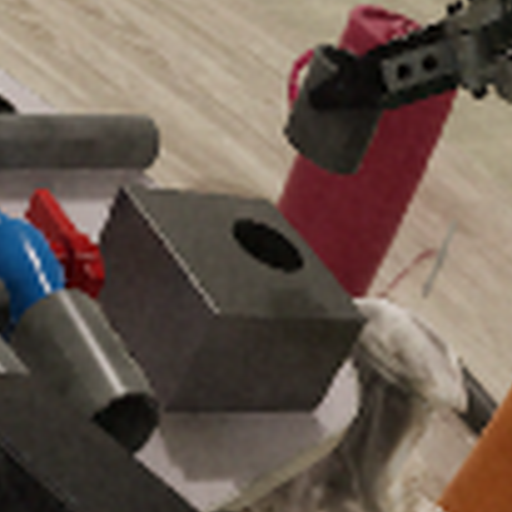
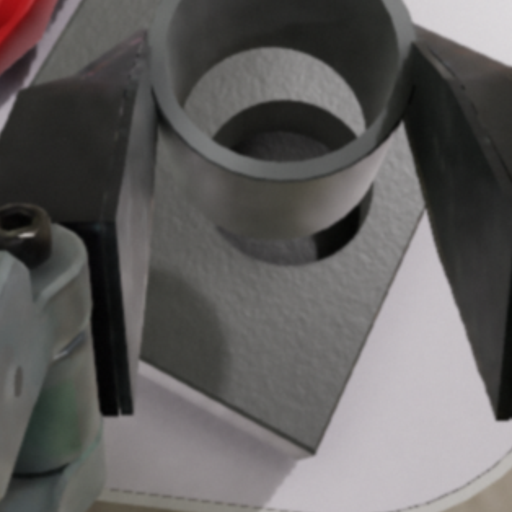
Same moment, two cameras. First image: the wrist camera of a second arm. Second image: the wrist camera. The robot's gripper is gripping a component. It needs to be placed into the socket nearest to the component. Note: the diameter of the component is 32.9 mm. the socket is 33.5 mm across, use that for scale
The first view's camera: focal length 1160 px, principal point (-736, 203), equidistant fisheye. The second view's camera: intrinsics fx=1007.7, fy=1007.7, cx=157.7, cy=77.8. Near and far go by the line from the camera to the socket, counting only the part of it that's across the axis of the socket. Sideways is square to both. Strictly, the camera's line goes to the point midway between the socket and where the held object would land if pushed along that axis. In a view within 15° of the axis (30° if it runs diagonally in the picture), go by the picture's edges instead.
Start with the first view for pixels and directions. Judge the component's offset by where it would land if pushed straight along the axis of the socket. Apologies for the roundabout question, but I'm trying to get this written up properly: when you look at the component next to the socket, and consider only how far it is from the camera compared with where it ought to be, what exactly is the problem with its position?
It's too close to the camera

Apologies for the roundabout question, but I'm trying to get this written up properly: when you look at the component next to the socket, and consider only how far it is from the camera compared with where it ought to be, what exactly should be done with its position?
Move it farther from the camera

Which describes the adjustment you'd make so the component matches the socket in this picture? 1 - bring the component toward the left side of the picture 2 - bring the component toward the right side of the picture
1

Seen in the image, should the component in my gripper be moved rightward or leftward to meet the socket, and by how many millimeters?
Leftward, 4.2 mm
